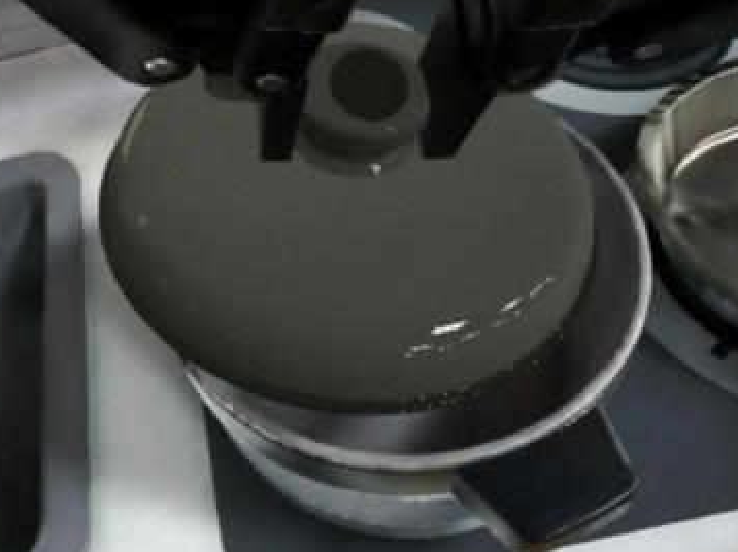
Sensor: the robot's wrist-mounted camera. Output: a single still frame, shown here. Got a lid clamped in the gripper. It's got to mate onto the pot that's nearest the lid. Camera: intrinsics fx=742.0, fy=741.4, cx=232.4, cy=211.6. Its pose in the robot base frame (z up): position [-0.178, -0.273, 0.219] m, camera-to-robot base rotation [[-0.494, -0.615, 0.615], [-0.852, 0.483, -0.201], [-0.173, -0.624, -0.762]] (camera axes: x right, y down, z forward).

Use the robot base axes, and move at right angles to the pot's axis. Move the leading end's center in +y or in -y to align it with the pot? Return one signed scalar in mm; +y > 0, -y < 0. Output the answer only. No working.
-8.0
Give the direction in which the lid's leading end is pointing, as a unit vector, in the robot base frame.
[0.06, 0.17, -0.98]
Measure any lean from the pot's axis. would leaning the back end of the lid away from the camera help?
no
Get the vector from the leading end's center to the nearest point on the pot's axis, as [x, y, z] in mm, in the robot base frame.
[-7.6, -8.0, 0.0]
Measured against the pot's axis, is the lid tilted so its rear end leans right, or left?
right
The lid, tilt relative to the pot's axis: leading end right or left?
left
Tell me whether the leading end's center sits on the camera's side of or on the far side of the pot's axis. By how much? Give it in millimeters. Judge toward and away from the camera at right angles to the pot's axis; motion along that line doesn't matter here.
1.9 mm to the far side
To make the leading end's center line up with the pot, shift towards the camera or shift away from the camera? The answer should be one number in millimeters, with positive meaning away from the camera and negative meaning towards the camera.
-1.9
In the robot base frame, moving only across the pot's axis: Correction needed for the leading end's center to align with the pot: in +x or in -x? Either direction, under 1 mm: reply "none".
-x
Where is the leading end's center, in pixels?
(341, 194)
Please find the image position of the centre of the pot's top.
(387, 231)
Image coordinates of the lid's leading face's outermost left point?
(104, 182)
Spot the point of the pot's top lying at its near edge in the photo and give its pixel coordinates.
(406, 468)
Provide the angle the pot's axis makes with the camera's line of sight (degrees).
37.1
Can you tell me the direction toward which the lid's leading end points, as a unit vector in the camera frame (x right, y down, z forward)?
[0.00, 0.66, 0.75]
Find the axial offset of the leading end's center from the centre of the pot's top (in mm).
14.1
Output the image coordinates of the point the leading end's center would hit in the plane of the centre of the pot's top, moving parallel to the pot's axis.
(345, 228)
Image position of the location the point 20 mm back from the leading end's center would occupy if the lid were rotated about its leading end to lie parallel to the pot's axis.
(336, 138)
